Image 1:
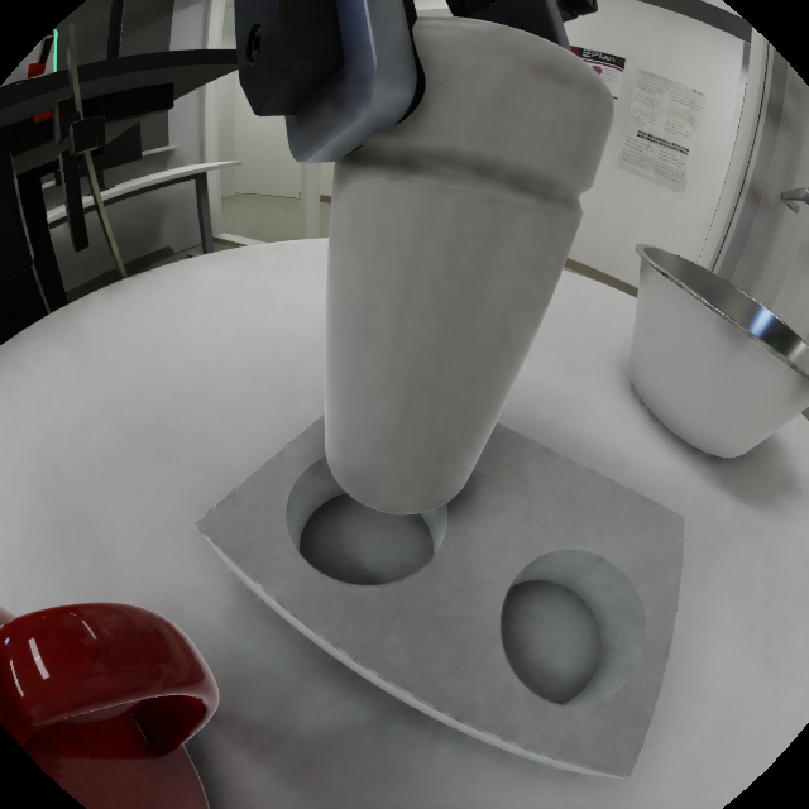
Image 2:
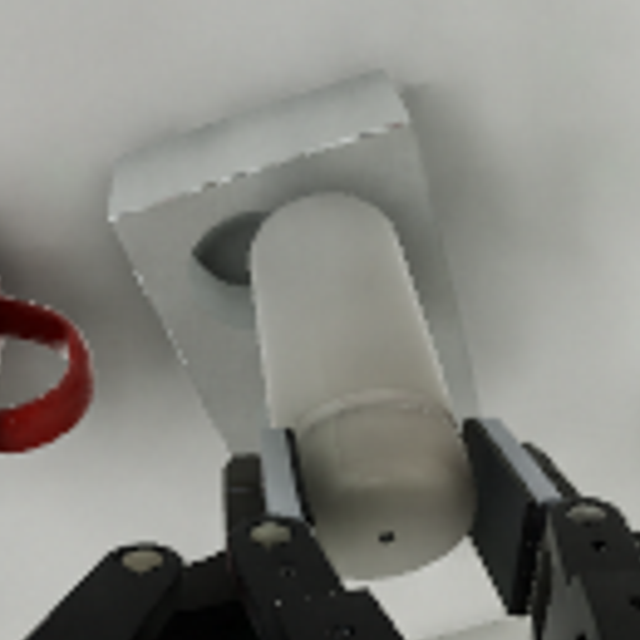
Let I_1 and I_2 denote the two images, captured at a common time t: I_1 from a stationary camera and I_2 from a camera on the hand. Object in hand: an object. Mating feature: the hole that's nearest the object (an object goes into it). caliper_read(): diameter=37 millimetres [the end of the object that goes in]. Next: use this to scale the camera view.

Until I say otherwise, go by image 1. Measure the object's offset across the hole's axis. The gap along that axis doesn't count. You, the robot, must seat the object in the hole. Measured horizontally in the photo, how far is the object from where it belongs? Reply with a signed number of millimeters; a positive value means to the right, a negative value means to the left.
+6.6 mm
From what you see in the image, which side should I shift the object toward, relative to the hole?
The left
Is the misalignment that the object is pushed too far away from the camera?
Yes
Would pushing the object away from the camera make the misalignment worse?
Yes
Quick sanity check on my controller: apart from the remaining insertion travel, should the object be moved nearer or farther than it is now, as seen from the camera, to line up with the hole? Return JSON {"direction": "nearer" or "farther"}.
{"direction": "nearer"}
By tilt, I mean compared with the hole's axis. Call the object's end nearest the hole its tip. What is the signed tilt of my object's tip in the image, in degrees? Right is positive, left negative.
-3°
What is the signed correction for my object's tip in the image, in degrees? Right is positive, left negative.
3°
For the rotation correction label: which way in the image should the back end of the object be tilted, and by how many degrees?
Left, 3°
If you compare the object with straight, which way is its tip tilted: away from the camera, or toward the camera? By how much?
Away from the camera, 2 degrees
